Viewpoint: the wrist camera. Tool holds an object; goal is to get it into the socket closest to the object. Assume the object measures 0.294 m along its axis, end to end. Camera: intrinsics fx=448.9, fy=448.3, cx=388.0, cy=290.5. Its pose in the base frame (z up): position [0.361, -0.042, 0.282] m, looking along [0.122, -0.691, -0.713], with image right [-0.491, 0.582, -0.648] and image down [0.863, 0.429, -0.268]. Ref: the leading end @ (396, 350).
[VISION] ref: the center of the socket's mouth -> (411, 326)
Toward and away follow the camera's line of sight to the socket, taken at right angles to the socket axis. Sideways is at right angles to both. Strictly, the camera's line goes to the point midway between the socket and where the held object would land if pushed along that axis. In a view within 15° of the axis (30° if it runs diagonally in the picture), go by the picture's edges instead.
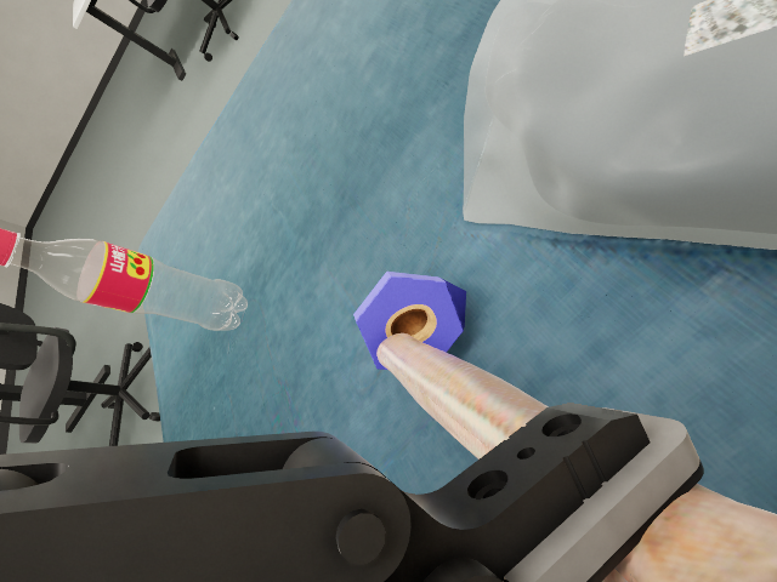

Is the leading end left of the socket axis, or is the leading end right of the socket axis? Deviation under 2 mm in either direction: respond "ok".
left
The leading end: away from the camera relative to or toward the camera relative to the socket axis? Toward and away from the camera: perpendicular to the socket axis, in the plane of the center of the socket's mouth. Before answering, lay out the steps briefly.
Leading end at (396, 350), socket at (411, 326)
Gap along the axis ≈ 4.1 mm
Pushed straight in, it lands at (395, 348)
Its miss has a component of 10.5 px away from the camera
Scale that way ≈ 1.37 px/mm
Offset = 10.5 / 1.37 = 7.7 mm
Answer: away
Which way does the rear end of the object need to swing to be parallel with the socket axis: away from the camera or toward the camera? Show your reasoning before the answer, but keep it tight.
Leading end at (396, 350)
50 mm back along its center line: (412, 361)
If it were straight, that would be at (413, 382)
The difference has a component of 16.7 px toward the camera
At about 1.61 px/mm, that's 16.7 / 1.61 = 10.4 mm
Its rear end leans asin(10.4 / 50) = 12° that way, so its leading end points away from the camera
Answer: away
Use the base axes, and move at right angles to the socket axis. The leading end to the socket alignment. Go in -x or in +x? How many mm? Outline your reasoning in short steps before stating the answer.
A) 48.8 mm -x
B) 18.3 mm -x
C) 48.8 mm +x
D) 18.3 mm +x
Move right ≈ 16.9 mm, along [-0.86, 0.26, -0.43]
Move away from the camera ≈ -7.6 mm, along [0.50, 0.44, -0.74]
x: 16.9 × -0.86 + -7.6 × 0.5 = -18.3 mm
Answer: B
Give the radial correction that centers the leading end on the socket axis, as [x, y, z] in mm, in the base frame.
[-18.5, 1.0, -1.6]
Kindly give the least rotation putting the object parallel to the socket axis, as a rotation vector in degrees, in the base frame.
[-7, 6, -10]
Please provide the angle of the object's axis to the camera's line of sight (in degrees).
12
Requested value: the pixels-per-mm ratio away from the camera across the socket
1.4
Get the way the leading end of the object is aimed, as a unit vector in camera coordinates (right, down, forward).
[-0.16, 0.00, 0.99]
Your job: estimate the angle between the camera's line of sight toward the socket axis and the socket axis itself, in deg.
22
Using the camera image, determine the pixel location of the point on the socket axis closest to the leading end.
(412, 328)
